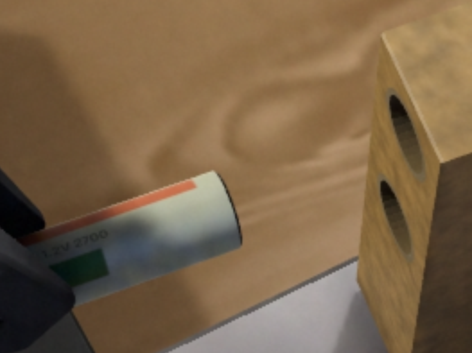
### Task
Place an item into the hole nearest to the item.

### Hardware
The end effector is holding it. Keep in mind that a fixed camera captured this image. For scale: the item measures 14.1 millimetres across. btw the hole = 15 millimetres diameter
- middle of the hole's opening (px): (405, 134)
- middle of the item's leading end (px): (229, 208)
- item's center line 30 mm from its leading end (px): (64, 266)
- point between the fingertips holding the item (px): (34, 280)
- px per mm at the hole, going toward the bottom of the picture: 5.7
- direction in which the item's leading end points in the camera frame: [0.92, -0.30, 0.27]
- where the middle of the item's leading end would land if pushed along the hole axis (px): (411, 144)
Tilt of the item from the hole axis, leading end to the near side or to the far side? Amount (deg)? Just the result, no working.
far side, 1.1 degrees
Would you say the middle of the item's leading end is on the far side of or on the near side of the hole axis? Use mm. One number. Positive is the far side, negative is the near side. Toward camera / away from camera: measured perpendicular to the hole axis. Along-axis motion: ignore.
-2.0
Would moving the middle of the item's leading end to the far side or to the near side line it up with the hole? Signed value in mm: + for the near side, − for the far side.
-2.0
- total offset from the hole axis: 2.7 mm
